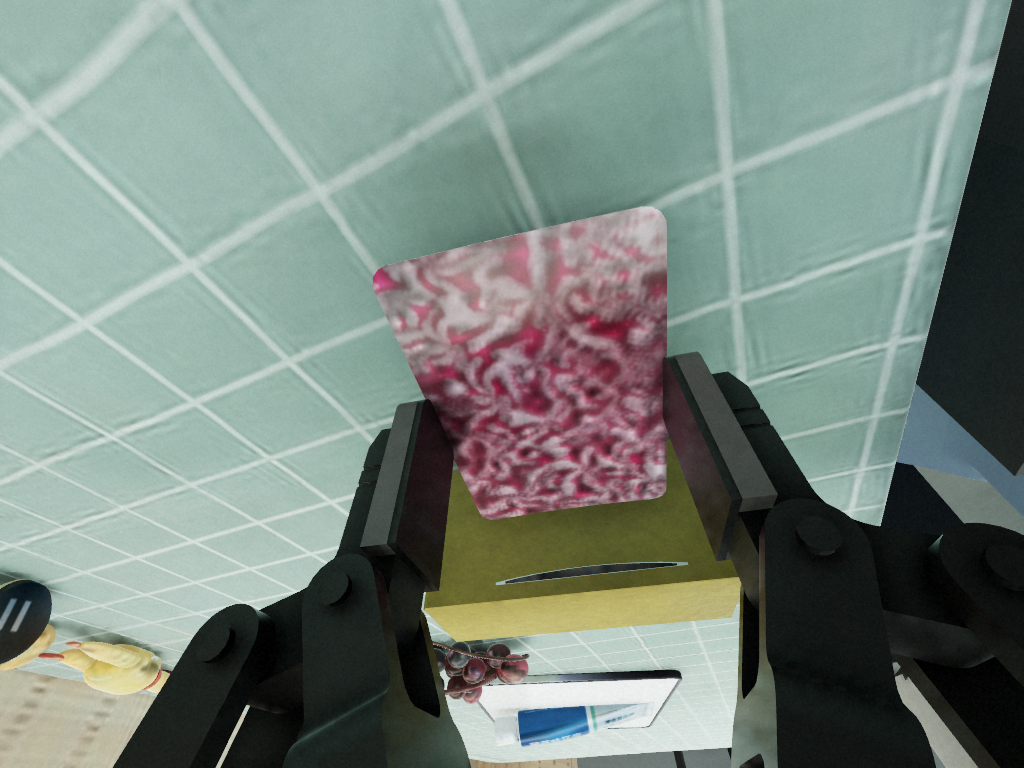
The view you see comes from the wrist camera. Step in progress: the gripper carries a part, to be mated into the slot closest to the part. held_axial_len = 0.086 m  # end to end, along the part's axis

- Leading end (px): (572, 508)
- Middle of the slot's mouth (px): (588, 570)
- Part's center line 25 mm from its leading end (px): (559, 455)
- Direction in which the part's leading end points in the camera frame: [0.22, 0.76, 0.61]
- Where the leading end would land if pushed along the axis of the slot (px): (581, 549)
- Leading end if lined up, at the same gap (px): (579, 530)
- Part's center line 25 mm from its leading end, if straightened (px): (560, 461)
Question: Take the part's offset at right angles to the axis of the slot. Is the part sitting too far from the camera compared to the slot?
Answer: Yes
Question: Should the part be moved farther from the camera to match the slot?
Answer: No
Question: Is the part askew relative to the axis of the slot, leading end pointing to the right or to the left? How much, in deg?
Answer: 0°
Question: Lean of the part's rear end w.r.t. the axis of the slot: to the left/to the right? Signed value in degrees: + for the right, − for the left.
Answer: 0
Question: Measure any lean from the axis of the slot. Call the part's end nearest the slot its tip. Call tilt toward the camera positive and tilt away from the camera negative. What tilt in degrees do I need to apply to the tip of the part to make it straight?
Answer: -4°
